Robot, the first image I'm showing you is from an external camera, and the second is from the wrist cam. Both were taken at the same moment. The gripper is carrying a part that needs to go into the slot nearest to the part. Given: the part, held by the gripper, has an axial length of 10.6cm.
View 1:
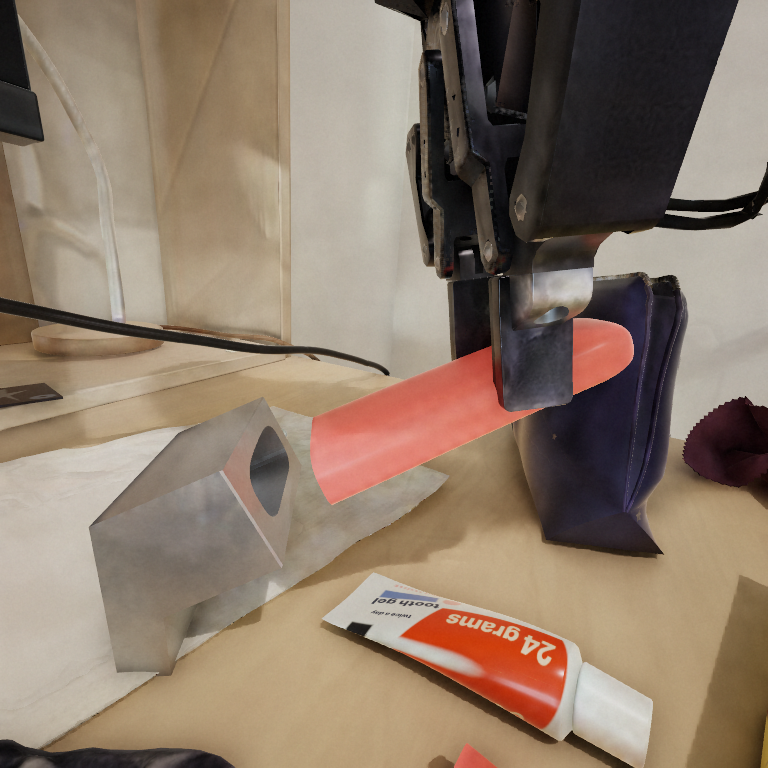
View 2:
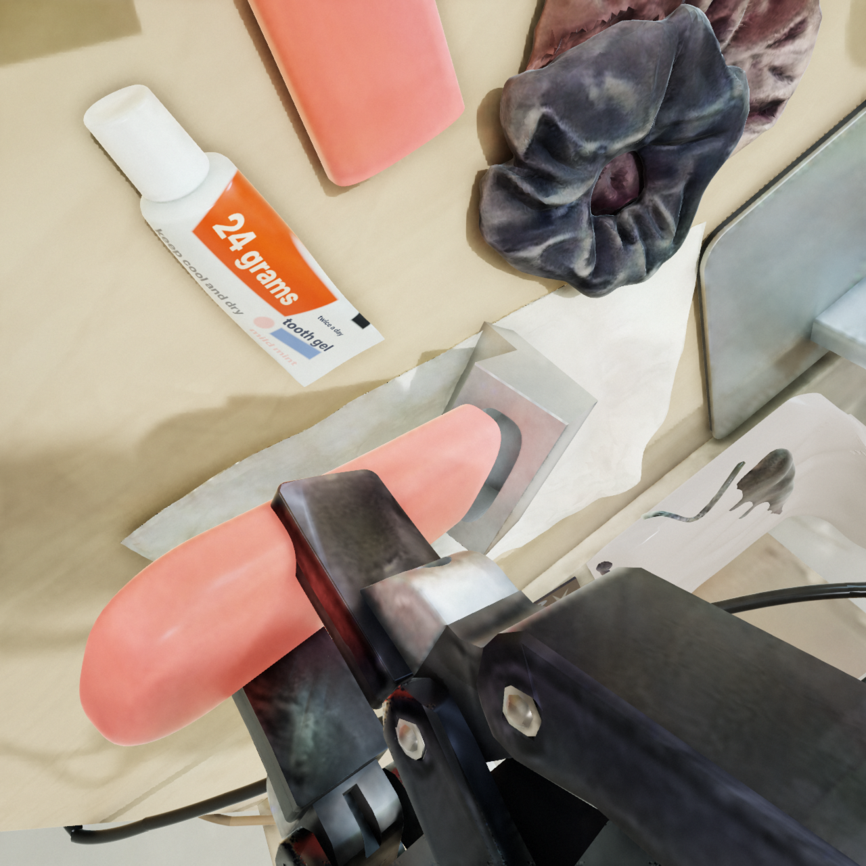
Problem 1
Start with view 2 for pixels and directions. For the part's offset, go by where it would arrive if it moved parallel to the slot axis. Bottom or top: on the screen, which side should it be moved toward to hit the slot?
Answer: bottom
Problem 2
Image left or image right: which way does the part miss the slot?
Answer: Image right
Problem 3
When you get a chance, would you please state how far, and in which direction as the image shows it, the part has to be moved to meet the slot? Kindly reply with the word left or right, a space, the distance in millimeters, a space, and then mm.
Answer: left 1.5 mm
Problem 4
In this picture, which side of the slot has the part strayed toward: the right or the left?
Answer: It has strayed toward the right.
